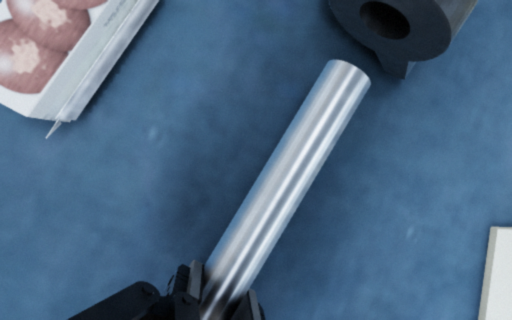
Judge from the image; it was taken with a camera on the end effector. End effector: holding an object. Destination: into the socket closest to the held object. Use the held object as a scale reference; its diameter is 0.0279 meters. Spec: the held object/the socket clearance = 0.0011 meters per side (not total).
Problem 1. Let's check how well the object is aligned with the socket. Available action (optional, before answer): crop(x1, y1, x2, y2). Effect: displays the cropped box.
crop(140, 0, 420, 280)
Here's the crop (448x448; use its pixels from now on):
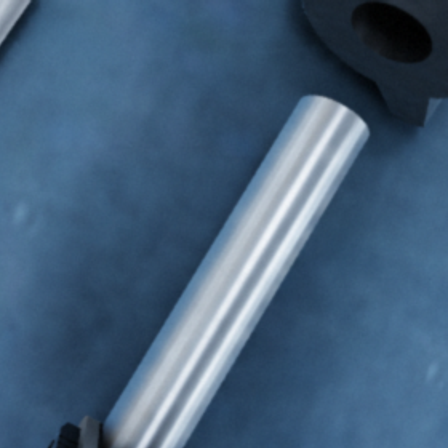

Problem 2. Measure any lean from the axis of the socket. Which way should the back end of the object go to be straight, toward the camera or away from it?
Away from the camera, by 2°.

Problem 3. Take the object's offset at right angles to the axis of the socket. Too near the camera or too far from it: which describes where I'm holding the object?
Too far from it.

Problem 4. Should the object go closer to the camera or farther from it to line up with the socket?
Closer
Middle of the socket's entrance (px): (390, 34)
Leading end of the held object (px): (333, 118)
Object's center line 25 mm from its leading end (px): (298, 176)
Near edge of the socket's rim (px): (405, 11)
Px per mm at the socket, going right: 2.9
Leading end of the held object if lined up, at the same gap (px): (341, 108)
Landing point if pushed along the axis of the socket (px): (380, 48)
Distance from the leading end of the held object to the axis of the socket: 11.0 mm
